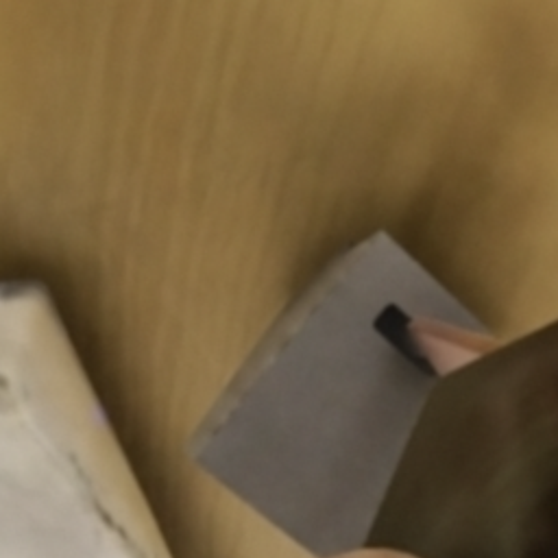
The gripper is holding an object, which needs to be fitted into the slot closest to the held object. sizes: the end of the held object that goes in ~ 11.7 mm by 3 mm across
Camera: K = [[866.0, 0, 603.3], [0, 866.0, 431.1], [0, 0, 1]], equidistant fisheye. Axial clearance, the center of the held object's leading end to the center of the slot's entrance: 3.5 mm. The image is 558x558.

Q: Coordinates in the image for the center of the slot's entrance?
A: (411, 340)
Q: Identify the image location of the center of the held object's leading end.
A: (429, 347)
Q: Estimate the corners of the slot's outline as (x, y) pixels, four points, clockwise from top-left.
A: (390, 299), (451, 355), (431, 380), (369, 325)
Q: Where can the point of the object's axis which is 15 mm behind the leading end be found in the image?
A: (456, 355)
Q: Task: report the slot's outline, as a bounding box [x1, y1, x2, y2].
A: [369, 299, 451, 380]
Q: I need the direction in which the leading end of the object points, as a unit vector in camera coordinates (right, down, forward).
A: [-0.45, -0.18, 0.88]
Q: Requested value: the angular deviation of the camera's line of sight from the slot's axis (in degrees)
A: 18°
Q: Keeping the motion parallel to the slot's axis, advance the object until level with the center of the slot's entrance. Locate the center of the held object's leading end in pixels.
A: (423, 348)
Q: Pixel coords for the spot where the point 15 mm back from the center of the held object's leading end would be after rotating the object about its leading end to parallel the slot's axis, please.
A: (462, 342)
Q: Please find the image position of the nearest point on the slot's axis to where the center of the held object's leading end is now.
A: (417, 339)
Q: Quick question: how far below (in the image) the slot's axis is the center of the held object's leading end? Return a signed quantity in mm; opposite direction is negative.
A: 1.6
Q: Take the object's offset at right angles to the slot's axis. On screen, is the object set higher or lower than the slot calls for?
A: lower
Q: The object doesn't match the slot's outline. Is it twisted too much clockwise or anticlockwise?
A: clockwise
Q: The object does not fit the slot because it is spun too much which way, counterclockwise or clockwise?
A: clockwise
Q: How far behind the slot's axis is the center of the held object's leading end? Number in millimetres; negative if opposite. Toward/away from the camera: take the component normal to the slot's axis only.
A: 1.9
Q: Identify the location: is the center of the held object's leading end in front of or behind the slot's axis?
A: behind
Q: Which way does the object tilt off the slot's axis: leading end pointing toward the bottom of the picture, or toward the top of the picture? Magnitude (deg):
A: up, 7°
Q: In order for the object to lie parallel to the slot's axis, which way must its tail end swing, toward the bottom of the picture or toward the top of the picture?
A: up
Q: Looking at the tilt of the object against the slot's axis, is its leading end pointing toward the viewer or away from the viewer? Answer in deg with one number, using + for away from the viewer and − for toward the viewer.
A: 5
